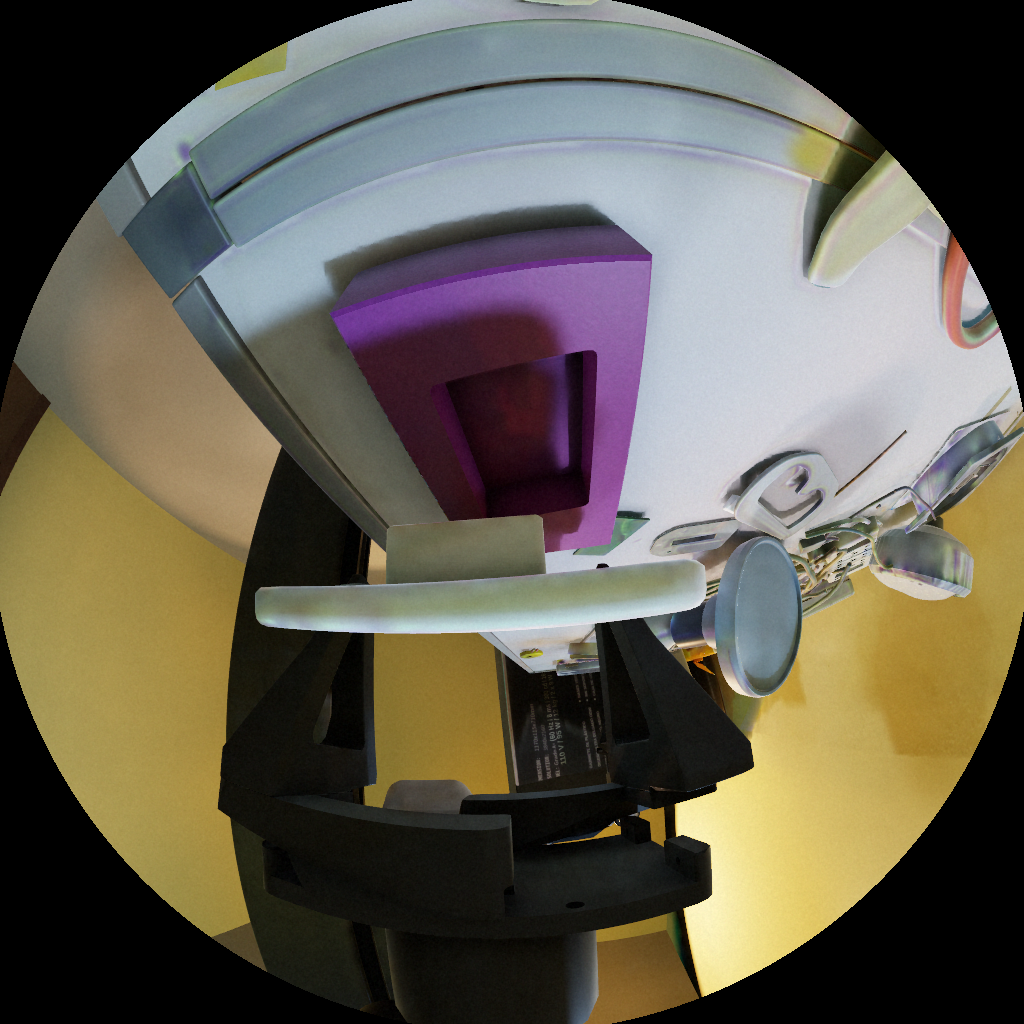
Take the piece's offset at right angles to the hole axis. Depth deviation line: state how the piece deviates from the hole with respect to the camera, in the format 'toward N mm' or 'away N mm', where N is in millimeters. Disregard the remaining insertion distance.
away 18.3 mm
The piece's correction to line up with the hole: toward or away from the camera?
Toward
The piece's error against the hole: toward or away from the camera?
Away
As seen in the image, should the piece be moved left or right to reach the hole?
Right
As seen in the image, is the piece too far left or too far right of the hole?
Too far left
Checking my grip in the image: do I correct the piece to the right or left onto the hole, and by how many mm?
Right, 15.9 mm
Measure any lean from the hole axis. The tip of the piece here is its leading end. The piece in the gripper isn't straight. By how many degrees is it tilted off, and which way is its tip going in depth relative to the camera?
12°, tip toward the camera
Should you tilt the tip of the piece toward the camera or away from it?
away
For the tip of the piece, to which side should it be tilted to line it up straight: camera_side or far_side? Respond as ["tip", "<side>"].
["tip", "far_side"]
